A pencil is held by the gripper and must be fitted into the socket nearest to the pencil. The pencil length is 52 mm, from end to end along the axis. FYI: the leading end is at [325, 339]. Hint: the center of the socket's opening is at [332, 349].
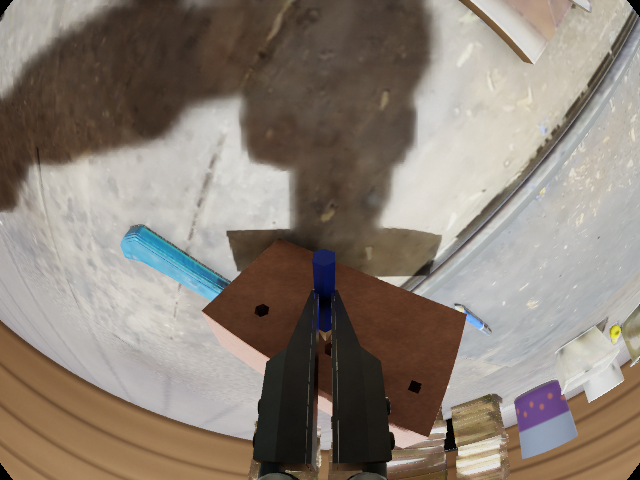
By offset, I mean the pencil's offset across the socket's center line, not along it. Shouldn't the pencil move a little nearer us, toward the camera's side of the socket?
No

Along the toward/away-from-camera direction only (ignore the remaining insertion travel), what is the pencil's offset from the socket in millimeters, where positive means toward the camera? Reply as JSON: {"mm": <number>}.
{"mm": 2.2}

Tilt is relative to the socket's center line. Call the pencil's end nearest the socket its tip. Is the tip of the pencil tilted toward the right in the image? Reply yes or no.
yes

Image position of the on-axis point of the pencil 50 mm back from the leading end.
[323, 261]

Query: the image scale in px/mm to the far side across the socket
1.8

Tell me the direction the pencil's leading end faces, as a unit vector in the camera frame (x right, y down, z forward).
[0.03, 0.77, 0.64]

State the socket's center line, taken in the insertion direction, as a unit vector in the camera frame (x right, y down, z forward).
[0.00, 0.76, 0.65]

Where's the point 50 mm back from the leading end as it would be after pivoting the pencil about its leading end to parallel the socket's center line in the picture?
[328, 263]

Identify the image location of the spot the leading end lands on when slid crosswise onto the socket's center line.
[333, 336]

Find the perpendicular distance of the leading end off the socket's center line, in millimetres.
4.1 mm
